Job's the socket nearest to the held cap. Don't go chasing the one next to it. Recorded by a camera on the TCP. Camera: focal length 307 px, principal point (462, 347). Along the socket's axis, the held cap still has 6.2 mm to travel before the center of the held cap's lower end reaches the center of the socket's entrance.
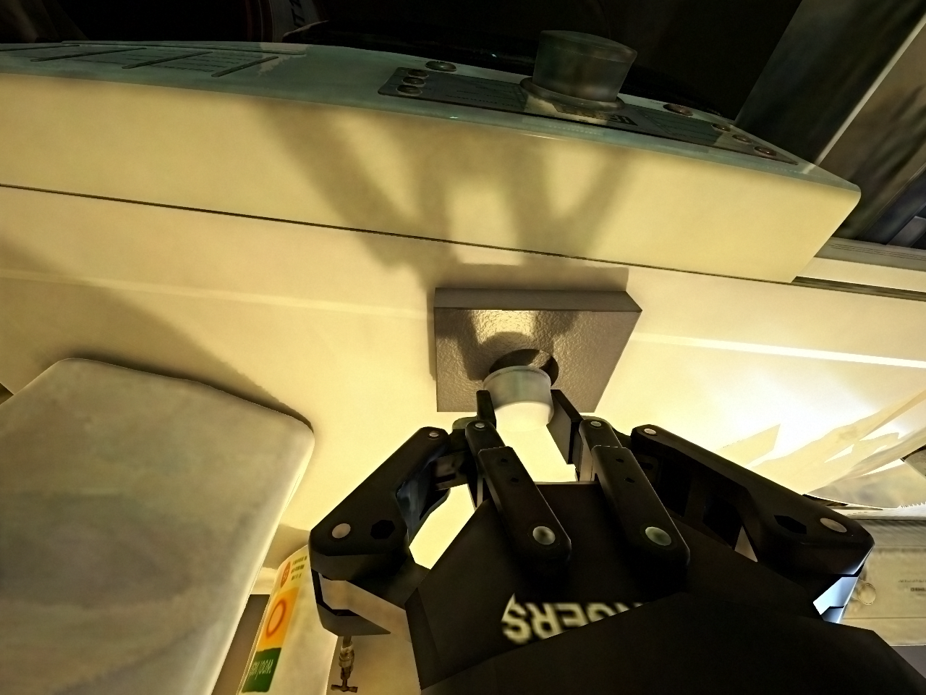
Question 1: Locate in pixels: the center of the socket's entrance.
(523, 375)

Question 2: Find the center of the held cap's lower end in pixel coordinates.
(516, 384)

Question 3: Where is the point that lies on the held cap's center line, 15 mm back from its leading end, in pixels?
(519, 409)

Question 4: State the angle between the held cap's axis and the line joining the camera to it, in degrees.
59

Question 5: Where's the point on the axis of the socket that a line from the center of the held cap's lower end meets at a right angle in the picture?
(525, 383)

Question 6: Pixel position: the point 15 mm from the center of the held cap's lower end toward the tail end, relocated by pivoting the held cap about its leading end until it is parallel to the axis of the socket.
(520, 405)

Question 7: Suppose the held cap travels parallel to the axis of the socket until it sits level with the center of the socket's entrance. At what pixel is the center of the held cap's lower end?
(514, 377)

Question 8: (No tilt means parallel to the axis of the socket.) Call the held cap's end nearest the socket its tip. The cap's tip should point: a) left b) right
a

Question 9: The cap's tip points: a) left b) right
b

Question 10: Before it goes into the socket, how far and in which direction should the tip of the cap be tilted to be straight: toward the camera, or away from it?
11° away from the camera

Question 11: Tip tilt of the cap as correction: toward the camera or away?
As correction, the tip should be tilted 11° away from the camera.
